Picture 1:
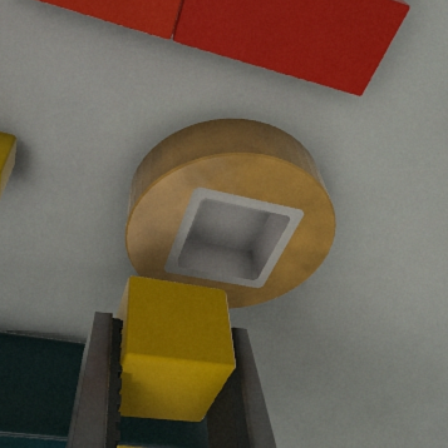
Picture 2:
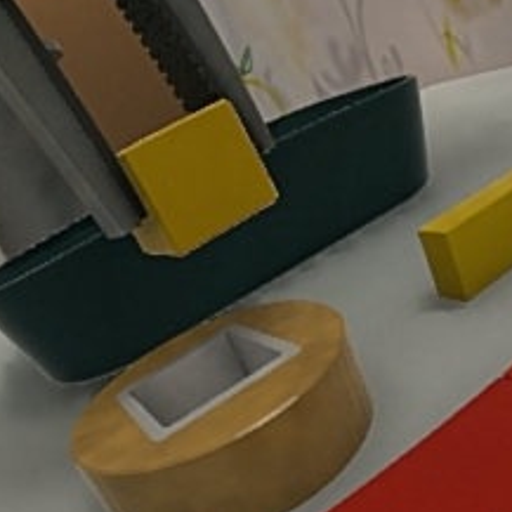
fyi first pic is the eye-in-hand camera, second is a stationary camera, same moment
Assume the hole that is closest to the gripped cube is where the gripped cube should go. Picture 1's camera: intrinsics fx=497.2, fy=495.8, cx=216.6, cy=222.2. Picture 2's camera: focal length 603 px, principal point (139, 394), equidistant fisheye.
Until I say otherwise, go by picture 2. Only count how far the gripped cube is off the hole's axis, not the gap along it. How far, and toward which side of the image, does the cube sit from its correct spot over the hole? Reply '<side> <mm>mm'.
right 18.1mm
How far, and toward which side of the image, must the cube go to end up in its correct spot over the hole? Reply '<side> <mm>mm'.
left 18.1mm
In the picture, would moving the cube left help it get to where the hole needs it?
Yes
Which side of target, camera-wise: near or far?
Far.
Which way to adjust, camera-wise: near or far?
Near.
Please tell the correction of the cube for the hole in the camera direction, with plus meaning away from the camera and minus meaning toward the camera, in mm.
-13.9 mm
